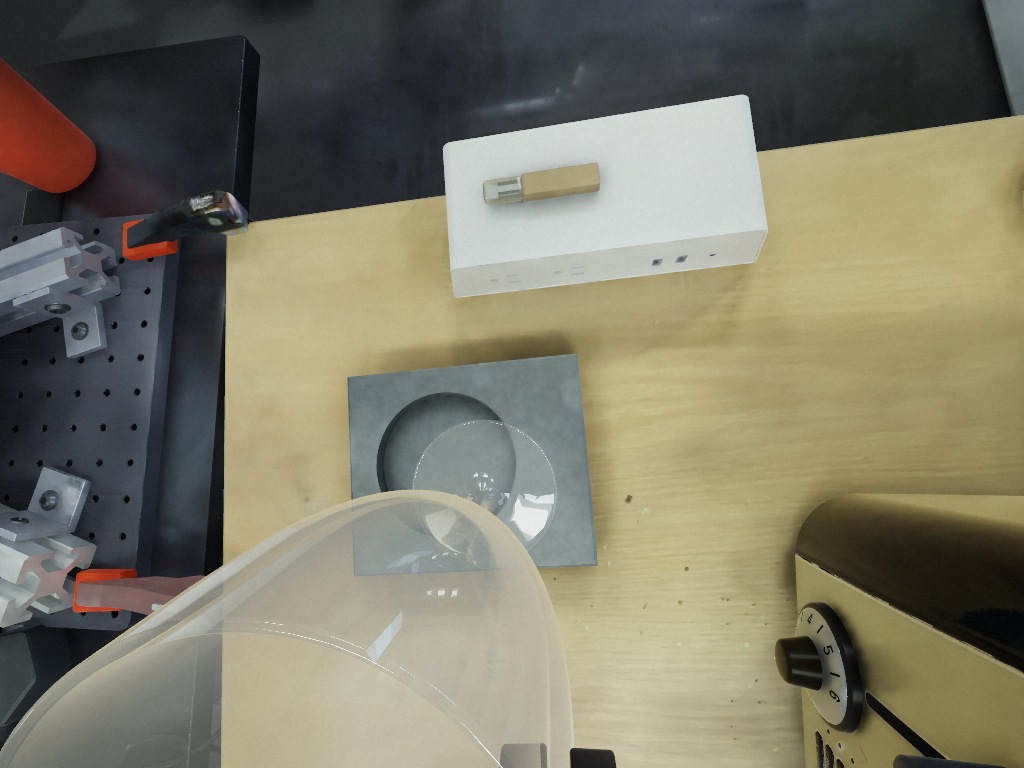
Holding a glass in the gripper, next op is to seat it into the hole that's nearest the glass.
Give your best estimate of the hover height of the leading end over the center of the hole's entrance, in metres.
0.007 m
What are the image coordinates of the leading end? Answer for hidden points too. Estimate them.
(484, 491)
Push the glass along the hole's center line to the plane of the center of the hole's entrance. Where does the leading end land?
(486, 490)
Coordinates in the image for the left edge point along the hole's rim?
(376, 463)
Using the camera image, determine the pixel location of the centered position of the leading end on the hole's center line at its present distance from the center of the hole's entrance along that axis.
(441, 464)
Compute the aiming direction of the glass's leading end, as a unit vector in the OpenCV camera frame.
[0.08, -0.04, 1.00]
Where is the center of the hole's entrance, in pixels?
(444, 463)
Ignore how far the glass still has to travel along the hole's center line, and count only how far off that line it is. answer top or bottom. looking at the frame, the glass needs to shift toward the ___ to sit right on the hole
top
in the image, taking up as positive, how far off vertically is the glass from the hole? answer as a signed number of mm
-15 mm
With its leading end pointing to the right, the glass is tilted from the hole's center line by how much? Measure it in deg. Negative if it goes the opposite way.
-3.5
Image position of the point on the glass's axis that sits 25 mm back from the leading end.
(477, 505)
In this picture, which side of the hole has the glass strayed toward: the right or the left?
It has strayed toward the right.
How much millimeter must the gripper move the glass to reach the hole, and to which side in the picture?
25 mm to the left
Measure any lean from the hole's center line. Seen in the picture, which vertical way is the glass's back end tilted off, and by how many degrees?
Down, 9.0°
